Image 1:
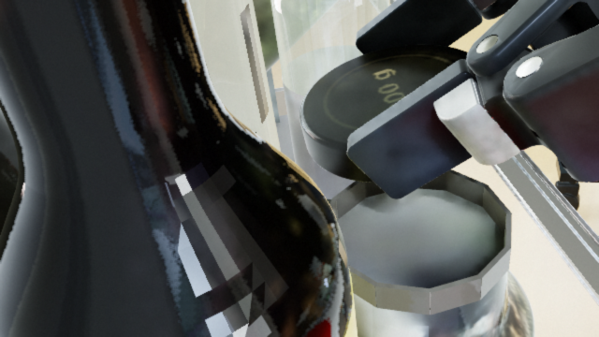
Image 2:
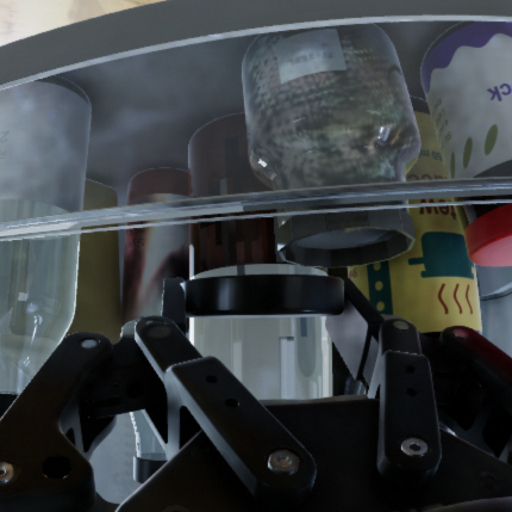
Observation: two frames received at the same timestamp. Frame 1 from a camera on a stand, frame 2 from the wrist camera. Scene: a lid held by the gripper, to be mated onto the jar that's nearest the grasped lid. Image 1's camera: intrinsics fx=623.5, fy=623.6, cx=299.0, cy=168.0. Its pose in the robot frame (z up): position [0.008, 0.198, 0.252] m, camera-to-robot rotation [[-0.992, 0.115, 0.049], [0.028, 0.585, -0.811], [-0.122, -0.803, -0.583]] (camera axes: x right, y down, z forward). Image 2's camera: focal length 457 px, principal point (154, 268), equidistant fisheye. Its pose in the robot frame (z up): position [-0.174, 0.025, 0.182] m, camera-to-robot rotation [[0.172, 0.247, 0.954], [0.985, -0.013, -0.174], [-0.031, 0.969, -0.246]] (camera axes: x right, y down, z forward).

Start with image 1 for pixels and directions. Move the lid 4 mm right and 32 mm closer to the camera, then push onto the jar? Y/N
No. Tilt the lid's tail end 7.2° right, pivoting on its leading end. Then make that move, and slide it straight on.
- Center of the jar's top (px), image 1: (415, 220)
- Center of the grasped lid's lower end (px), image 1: (398, 122)
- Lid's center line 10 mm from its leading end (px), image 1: (393, 95)
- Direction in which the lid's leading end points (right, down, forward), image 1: [0.25, 0.78, 0.57]
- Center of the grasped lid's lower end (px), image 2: (261, 282)
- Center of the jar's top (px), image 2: (347, 250)
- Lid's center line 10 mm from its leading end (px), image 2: (261, 311)
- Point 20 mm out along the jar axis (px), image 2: (350, 304)
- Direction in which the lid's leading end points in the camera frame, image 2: [0.01, -0.99, 0.12]
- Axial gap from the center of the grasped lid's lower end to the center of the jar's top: 12 mm
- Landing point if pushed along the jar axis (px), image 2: (260, 251)
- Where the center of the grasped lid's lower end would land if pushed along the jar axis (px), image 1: (399, 153)
